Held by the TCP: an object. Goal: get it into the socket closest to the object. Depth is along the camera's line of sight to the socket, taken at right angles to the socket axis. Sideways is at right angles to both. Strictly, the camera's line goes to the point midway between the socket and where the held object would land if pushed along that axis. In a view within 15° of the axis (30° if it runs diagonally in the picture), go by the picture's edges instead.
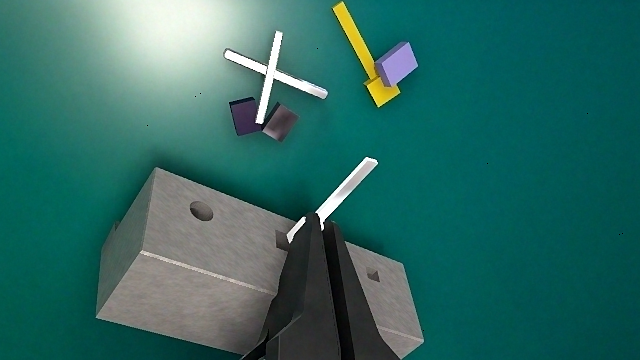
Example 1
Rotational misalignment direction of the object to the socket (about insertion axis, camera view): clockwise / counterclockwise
counterclockwise
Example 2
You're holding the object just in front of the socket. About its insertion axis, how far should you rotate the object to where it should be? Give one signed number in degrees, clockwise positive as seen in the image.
+14°
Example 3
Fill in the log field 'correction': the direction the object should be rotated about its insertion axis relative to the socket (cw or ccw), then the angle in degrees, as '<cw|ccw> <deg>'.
cw 14
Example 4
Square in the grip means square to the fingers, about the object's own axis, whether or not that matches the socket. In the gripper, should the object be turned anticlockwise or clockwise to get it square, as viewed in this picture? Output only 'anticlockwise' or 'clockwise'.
clockwise
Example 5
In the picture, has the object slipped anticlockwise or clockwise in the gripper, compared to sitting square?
anticlockwise
